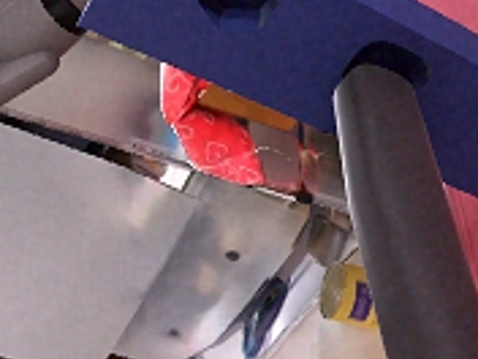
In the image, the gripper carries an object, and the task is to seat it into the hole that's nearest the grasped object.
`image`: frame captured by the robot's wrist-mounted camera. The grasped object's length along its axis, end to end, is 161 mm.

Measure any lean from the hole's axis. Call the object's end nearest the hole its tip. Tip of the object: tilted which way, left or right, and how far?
1.8° to the left
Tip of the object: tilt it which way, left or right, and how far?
1.8° to the right
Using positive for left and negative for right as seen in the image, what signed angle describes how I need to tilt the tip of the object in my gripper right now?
-1.8°
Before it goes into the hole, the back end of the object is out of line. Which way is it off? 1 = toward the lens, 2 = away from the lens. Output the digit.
1
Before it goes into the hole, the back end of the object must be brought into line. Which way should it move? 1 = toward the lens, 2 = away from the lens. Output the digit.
2
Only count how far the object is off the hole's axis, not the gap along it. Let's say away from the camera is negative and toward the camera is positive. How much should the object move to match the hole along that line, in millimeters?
+3.5 mm
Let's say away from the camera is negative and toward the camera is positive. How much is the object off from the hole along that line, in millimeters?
-3.5 mm
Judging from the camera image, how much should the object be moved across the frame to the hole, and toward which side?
5.3 mm toward the right
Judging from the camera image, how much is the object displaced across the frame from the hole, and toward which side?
5.3 mm toward the left
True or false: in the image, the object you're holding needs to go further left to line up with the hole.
False
